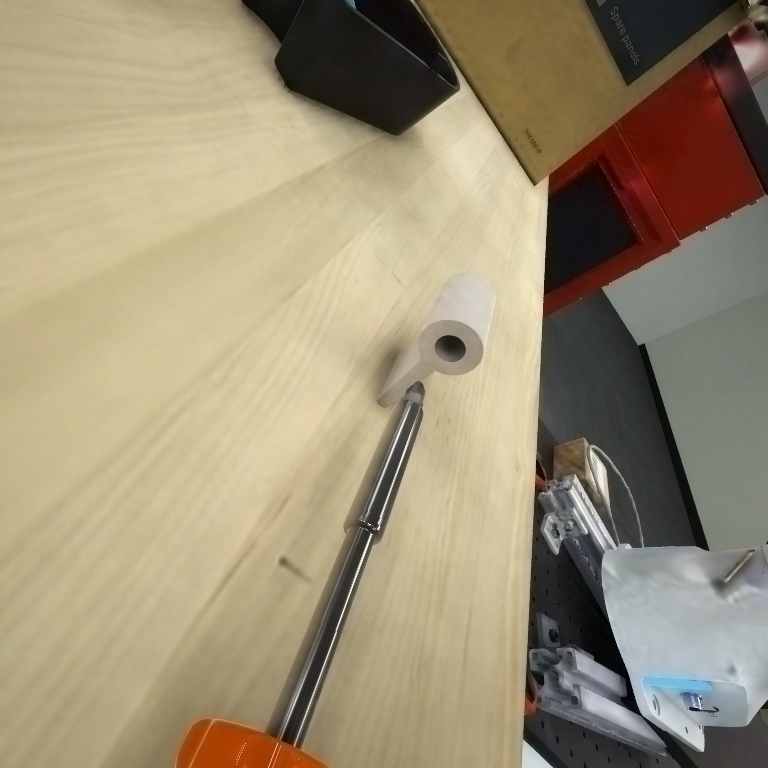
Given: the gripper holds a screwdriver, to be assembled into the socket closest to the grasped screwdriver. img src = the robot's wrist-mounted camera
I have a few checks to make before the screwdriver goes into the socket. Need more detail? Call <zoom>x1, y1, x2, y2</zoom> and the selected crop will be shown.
<zoom>340, 300, 520, 480</zoom>
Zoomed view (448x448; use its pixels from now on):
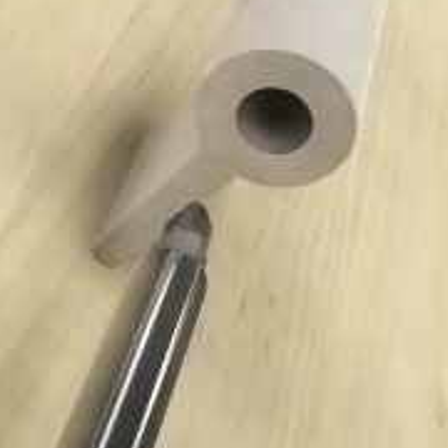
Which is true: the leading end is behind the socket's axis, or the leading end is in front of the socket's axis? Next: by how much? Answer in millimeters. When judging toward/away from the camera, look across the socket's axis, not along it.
0.5 mm in front
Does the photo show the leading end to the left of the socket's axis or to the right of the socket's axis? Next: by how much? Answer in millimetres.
6.3 mm left
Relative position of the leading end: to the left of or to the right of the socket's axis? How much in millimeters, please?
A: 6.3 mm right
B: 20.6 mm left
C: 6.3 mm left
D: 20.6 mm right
C
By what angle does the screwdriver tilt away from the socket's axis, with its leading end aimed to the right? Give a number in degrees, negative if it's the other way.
0
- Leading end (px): (197, 208)
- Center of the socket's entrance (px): (274, 121)
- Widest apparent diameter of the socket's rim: 79 px
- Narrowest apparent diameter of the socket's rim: 65 px
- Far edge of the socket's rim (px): (262, 151)
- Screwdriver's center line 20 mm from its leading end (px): (160, 301)
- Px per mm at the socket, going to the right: 6.3
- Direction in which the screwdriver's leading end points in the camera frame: [0.29, -0.59, 0.75]
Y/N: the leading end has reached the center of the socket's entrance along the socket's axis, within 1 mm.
No
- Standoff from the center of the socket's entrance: 27.8 mm
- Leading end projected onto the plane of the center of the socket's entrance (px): (237, 106)
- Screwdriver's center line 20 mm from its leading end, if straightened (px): (160, 301)
